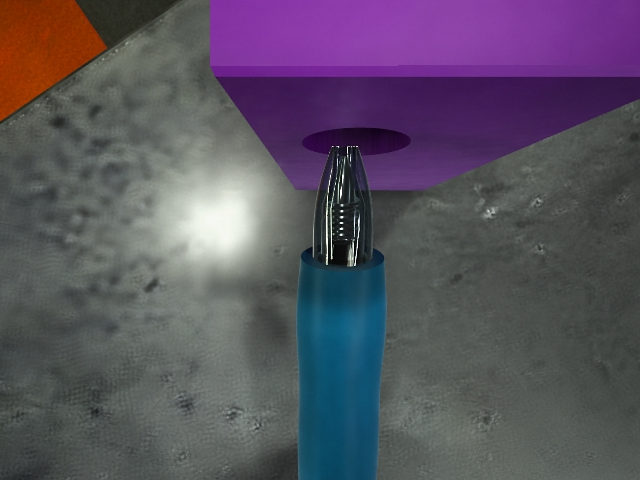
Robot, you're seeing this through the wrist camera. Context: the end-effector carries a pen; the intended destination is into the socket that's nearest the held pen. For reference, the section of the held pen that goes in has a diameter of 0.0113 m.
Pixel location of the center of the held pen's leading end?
(344, 146)

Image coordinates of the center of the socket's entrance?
(355, 143)

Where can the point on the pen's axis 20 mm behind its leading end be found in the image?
(341, 314)

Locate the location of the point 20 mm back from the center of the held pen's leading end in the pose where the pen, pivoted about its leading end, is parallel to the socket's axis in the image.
(343, 334)

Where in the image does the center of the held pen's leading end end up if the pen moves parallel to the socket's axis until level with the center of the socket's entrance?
(344, 126)

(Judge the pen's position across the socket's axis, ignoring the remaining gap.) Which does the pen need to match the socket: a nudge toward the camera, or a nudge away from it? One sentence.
It needs a nudge away from the camera.

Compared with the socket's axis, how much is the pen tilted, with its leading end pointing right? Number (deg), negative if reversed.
1

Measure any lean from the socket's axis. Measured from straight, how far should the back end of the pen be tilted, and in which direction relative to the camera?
16°, toward the camera

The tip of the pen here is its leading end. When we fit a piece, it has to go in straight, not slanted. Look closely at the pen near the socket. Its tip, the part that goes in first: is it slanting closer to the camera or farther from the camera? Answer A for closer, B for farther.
A

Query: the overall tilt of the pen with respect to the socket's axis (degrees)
16

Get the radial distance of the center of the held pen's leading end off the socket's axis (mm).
7
